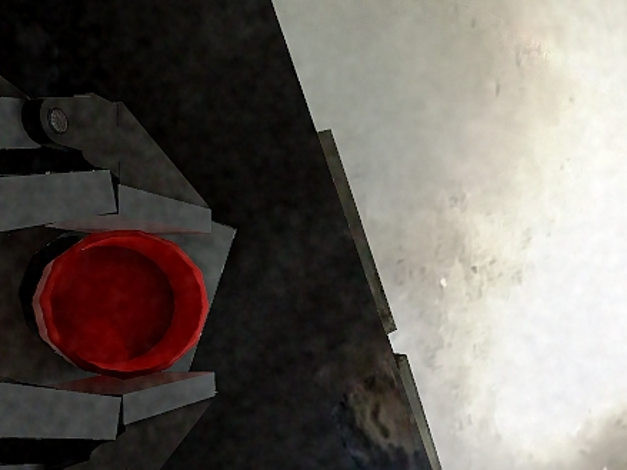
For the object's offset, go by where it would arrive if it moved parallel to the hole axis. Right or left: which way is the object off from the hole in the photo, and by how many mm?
Right, 2 mm

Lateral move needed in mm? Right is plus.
-2 mm

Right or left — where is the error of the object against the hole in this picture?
Right

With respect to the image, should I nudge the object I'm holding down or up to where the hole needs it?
up

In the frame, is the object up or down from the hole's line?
It's down from the line in the frame.
